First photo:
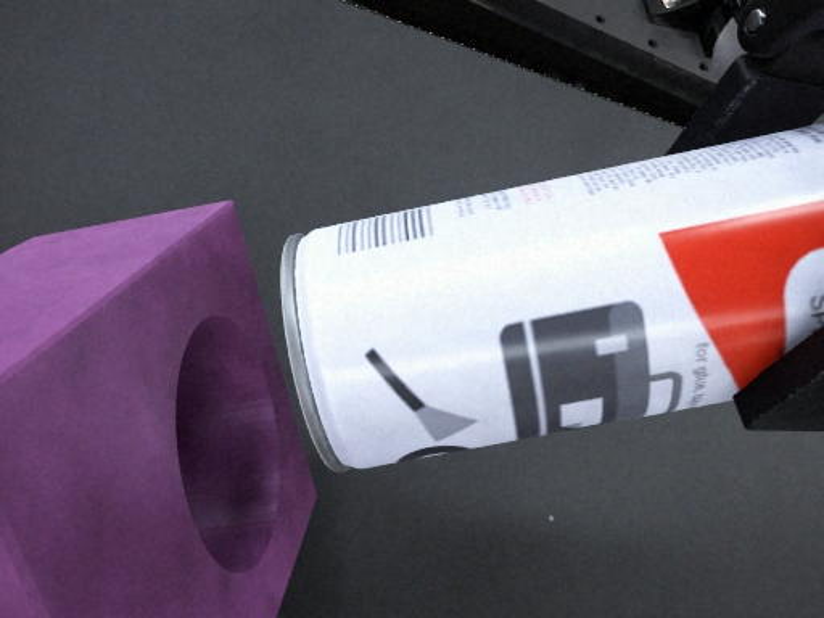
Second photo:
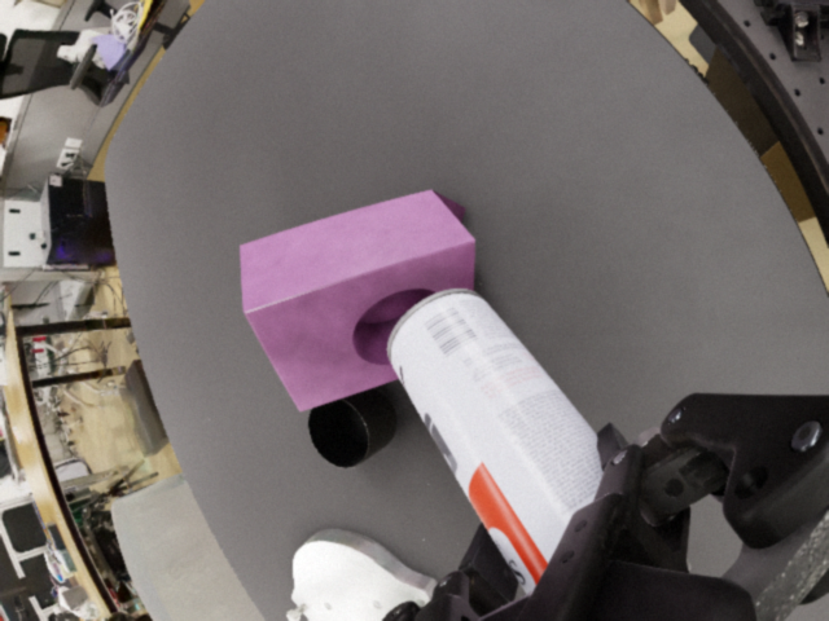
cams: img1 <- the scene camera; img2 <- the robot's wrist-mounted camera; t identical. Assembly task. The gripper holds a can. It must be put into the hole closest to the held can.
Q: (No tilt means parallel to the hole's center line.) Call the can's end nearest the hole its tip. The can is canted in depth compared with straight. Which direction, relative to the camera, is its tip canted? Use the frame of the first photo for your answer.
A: Toward the camera
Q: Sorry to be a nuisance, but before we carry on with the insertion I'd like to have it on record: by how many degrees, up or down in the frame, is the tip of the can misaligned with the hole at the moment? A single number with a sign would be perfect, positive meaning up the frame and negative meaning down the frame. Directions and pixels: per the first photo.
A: -2.4°
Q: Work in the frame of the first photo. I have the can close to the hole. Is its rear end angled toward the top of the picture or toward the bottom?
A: Top
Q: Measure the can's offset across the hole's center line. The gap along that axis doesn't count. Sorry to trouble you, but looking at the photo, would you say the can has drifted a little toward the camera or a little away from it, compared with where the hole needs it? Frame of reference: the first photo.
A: away
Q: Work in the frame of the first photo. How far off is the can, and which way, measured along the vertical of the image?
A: 16.0 mm toward the top
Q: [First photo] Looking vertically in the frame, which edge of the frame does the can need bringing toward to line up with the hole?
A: The bottom edge
